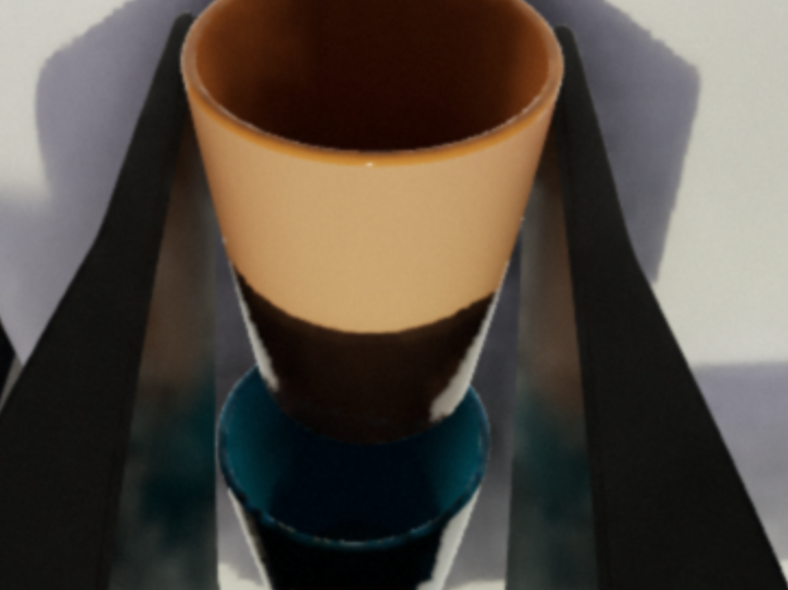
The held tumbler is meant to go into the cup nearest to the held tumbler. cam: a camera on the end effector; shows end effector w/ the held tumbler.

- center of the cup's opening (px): (353, 431)
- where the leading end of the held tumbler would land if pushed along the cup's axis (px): (365, 411)
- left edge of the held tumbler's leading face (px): (260, 359)
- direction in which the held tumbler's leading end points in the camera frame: [-0.04, 0.74, 0.67]
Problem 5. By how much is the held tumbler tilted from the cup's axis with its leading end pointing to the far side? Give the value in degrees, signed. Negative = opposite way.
1.3
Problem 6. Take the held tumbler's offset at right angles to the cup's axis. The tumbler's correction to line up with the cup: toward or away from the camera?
Toward
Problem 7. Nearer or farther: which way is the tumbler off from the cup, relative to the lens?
Farther
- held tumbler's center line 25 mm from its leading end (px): (368, 231)
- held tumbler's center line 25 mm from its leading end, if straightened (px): (368, 228)
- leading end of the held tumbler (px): (366, 361)
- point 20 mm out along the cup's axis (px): (353, 341)
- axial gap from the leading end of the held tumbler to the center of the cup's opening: 11.6 mm
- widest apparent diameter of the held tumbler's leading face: 212 px
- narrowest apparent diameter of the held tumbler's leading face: 163 px
